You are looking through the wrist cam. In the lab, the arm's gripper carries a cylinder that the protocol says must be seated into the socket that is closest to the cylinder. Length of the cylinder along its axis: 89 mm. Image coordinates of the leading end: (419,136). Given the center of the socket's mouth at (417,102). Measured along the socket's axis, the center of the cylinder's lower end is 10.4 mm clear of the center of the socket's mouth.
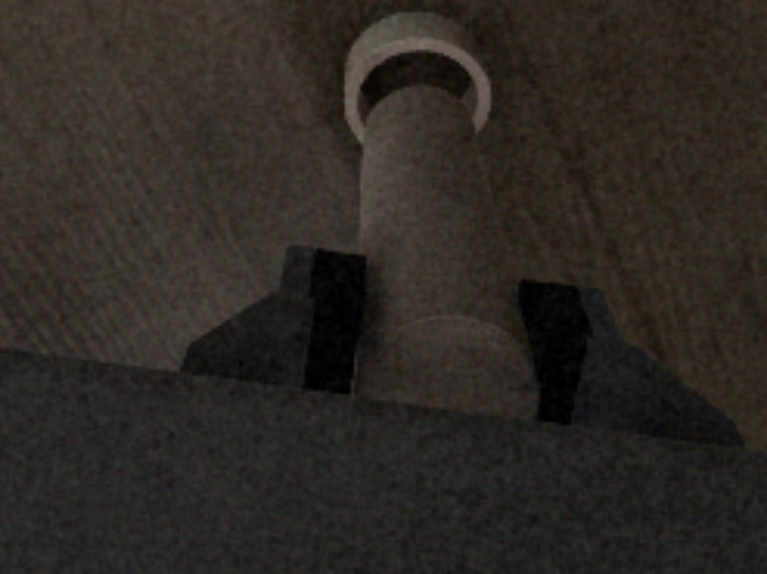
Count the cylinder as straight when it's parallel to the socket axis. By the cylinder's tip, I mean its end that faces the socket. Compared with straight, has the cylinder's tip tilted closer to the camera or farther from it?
Farther from the camera.

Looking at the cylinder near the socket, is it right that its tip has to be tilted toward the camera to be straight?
Yes

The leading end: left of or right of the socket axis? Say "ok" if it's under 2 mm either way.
ok

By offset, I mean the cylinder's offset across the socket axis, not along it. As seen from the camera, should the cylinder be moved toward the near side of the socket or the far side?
near

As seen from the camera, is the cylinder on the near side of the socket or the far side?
far

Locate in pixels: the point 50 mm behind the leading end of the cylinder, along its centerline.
(429,253)

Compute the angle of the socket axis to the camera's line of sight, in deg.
36 degrees

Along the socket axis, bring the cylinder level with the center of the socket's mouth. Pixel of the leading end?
(416,112)
